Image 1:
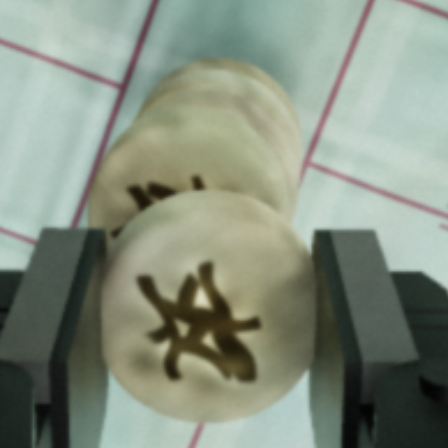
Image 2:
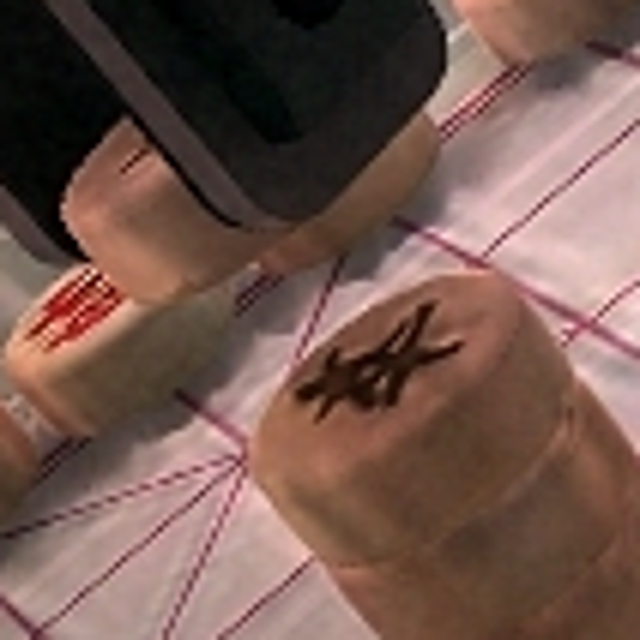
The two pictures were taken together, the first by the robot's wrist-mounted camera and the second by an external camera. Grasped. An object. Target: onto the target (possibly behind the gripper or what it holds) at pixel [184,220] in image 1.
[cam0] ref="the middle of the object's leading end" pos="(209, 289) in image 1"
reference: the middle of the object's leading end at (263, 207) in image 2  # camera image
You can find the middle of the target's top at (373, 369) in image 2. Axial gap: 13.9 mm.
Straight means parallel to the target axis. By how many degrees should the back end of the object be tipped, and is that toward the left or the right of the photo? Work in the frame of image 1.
5.4°, toward the left.
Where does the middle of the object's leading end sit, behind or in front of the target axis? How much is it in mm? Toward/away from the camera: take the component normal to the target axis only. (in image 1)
2 mm behind
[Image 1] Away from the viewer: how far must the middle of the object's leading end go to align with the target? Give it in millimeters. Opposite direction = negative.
-2
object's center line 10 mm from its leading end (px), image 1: (208, 325)
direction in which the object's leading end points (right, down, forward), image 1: [-0.04, -0.30, 0.95]
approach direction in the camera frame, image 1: [0.05, -0.28, 0.96]
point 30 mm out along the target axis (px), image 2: (144, 75)
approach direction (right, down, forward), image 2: [0.56, 0.74, 0.37]
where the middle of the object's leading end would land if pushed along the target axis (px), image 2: (366, 340)
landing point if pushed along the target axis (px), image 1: (220, 247)
